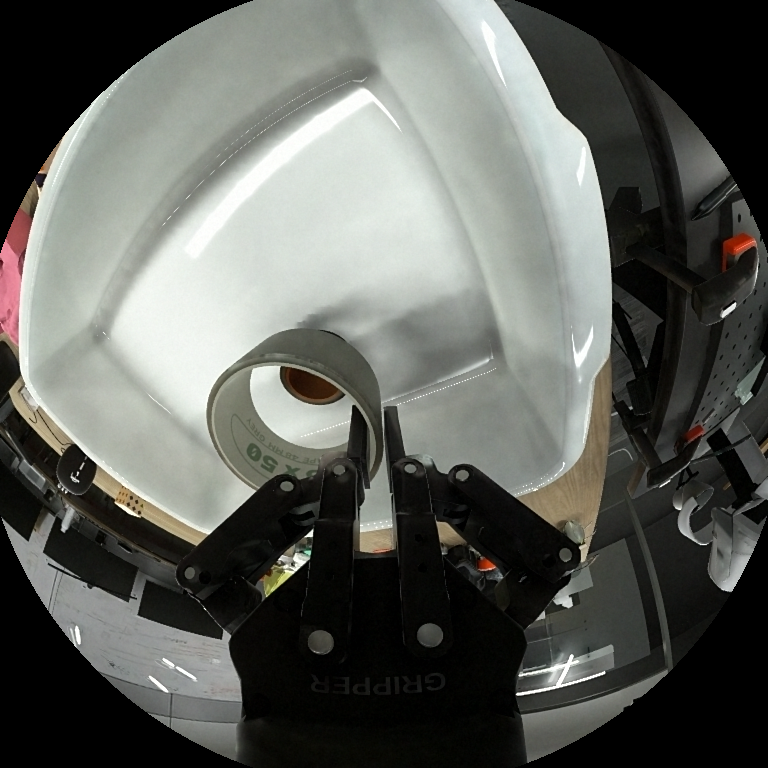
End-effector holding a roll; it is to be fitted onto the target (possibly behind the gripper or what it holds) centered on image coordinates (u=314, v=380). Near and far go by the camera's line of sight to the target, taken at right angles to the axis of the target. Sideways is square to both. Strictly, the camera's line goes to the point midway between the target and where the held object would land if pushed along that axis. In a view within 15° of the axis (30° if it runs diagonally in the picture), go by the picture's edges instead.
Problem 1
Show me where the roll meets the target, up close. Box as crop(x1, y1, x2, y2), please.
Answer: crop(190, 300, 420, 530)
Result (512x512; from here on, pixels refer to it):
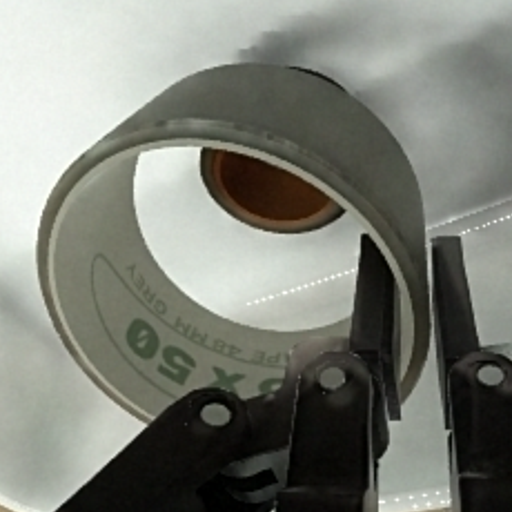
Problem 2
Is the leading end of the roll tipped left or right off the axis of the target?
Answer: right
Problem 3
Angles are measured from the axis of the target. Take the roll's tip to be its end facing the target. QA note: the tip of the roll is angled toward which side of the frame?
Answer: Right
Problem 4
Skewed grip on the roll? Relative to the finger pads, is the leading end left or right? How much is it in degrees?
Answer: left, 1 degree
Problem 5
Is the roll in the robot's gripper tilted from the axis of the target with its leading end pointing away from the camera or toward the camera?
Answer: away
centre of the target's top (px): (276,178)
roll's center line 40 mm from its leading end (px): (229,300)
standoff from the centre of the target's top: 16.1 mm
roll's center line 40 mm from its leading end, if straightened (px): (231,338)
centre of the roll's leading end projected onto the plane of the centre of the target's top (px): (276,179)
